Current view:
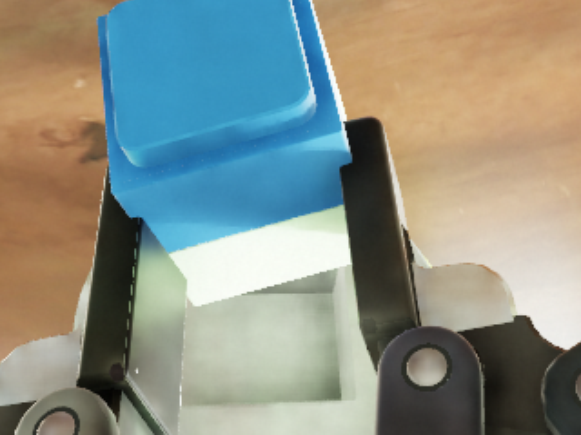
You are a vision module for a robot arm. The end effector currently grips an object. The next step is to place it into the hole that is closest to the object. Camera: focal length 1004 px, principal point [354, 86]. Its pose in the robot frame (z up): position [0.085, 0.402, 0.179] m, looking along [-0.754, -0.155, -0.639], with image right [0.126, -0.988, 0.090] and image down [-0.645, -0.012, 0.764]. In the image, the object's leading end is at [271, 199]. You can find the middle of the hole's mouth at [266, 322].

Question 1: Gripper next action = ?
Swing the object's rear end 16 degrees to the right and 7 degrees away from the viewer, pivoting on its leading end. Twist it 7 degrees clockwise, as seen from its rear end. Shift the object 1.7 mm to the right and 5.6 mm toward the viewer. Then guide it straight in.

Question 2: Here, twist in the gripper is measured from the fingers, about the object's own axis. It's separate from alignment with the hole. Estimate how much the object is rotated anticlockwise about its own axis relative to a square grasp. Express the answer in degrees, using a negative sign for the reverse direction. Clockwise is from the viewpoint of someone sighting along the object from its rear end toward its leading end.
6

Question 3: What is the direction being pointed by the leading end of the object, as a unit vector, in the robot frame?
[-0.96, -0.29, -0.07]

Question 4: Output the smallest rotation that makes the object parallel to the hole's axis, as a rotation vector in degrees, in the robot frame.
[0, 4, -17]

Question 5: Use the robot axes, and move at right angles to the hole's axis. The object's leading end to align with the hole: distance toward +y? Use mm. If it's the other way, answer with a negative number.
-0.9

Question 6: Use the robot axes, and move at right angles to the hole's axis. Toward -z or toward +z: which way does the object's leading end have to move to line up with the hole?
+z

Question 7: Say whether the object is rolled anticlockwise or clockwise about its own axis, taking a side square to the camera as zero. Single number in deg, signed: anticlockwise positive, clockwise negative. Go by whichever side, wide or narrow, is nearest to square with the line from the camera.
-12

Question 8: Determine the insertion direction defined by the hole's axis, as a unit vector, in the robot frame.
[-1.00, 0.00, 0.00]

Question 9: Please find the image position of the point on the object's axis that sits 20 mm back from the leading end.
[243, 138]

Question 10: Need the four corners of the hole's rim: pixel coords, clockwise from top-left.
[183, 251], [342, 249], [356, 400], [179, 406]

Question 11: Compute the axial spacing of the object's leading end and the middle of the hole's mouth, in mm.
34.2

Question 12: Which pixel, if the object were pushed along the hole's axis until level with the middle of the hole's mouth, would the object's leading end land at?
[260, 296]
